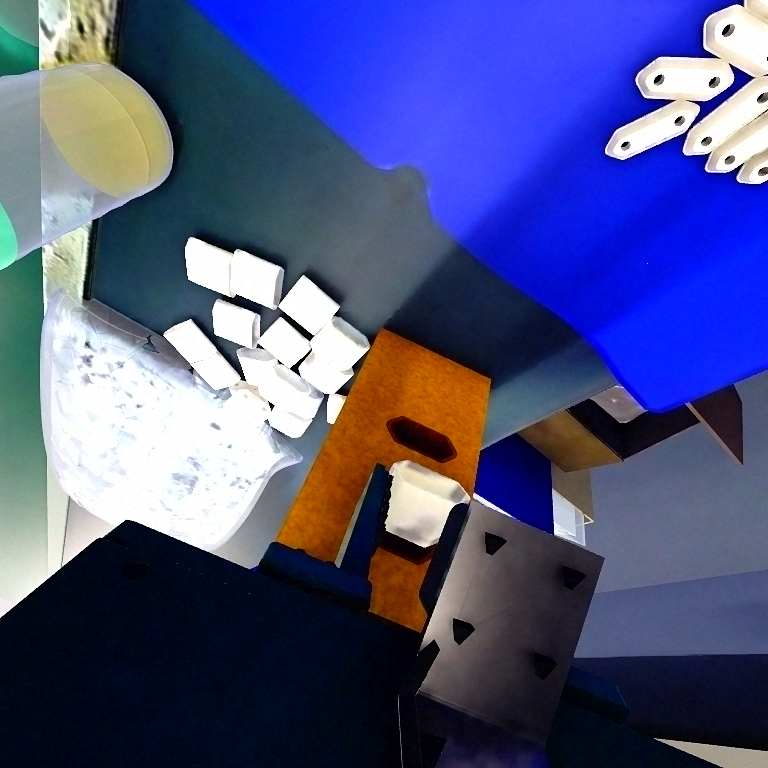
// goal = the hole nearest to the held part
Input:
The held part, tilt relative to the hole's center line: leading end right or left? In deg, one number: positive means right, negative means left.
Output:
-4
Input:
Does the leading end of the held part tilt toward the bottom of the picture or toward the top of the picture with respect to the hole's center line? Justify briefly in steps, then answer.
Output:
Leading end at (402, 525)
30 mm back along its center line: (430, 483)
If it were straight, that would be at (428, 499)
The difference has a component of 17.2 px toward the top of the picture
At about 2.27 px/mm, that's 17.2 / 2.27 = 7.6 mm
Its back end leans asin(7.6 / 30) = 15° that way, so its leading end points toward the bottom of the picture
=> down
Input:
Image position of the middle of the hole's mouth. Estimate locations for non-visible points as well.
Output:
(395, 532)
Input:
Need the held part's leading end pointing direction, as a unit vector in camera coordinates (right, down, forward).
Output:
[-0.37, 0.77, 0.52]
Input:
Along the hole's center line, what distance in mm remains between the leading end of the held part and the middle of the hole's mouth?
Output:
9.7 mm
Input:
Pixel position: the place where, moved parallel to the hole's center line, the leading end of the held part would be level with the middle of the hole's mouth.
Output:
(395, 533)
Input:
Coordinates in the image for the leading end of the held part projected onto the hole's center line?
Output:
(402, 525)
